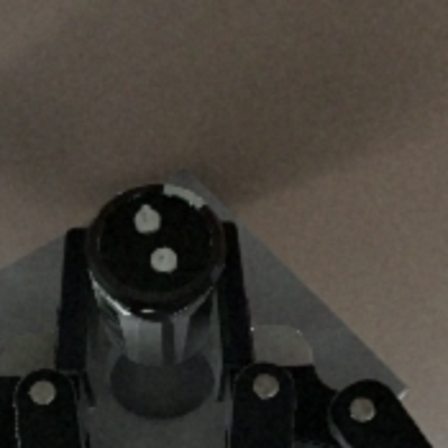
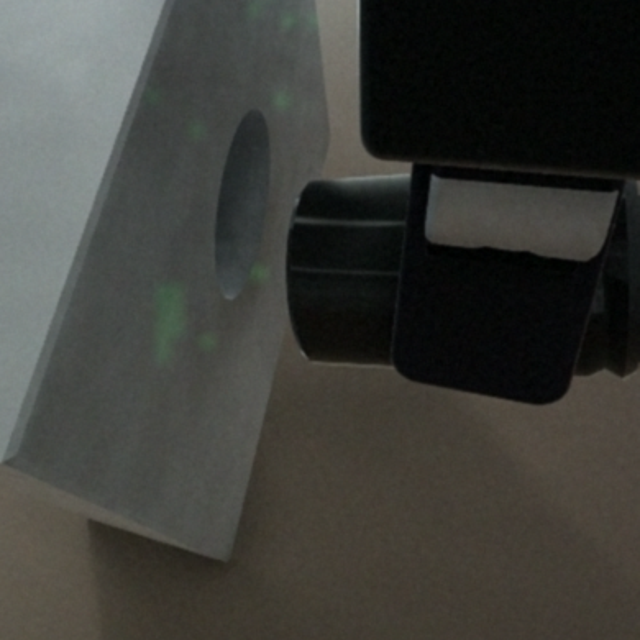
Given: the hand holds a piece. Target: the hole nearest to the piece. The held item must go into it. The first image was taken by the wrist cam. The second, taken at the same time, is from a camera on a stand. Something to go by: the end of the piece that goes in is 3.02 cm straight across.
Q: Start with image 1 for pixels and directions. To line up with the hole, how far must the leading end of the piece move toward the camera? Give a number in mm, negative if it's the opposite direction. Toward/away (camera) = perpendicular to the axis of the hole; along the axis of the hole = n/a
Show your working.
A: Image 1: leading end at x=158, y=314, hole at x=161, y=368
Image 2: leading end at x=311, y=272, hole at x=245, y=205
Let g be the gap along the axis, d the offset away from image 1's camera, and s the offset to the right in image 1
s ≈ -0.1 mm
In image 1 it looks 14.9 mm out along the axis: 0.45 g + 0.89 d = 14.9
In image 2 it looks 12.2 mm out along the axis: 0.97 g + 0.12 d - 0.22 s = 12.2
Solving: g = 11.2 mm, d = 11.1 mm
Answer: 11.1
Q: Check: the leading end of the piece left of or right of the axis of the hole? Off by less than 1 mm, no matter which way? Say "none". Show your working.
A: Leading end at x=158, y=314, hole at x=161, y=368
Gap along the axis ≈ 11.2 mm
Pushed straight in, it lands at x=159, y=334
Its miss has a component of 0.5 px left
Scale that way ≈ 3.53 px/mm
Offset = 0.5 / 3.53 = 0.1 mm
Answer: none
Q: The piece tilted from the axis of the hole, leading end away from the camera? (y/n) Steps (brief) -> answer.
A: If it were straight, the piece would be seen about 32° from end-on
It's seen about 21° from end-on
Its tail end leans 32 - 21 = 11° toward the camera, so its leading end points away from the camera
Answer: yes
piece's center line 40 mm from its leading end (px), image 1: x=156, y=249
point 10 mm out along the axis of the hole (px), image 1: x=160, y=351
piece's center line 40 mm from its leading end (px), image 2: x=598, y=270
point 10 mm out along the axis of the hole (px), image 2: x=306, y=213
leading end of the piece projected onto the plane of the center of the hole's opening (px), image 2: x=245, y=262
